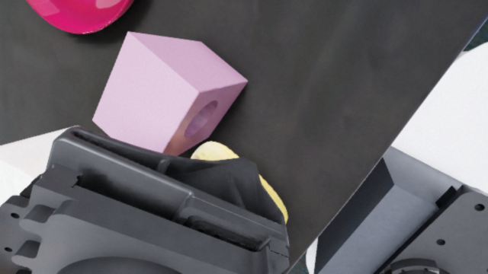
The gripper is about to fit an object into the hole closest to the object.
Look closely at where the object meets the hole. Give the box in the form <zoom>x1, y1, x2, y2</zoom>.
<zoom>120, 80, 260, 220</zoom>
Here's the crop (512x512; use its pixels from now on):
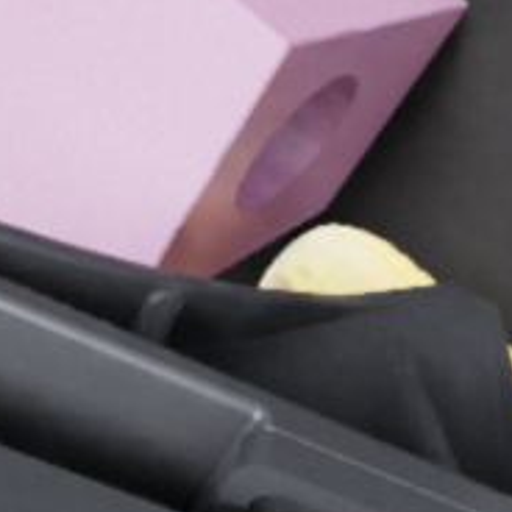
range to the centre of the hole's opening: 19.3 cm
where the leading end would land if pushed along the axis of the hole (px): x=231, y=217
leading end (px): x=278, y=259
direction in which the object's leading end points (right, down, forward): [-0.77, -0.63, 0.09]

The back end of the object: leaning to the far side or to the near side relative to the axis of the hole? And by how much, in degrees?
near side, 1°
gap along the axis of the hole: 13.3 mm
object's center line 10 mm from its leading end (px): x=315, y=290
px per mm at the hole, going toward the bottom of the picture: 4.8

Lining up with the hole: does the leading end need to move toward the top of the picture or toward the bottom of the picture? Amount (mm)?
up, 20.8 mm

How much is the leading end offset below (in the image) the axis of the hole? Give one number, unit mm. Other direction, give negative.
20.8
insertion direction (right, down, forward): [-0.76, -0.65, 0.08]
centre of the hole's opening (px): x=298, y=143
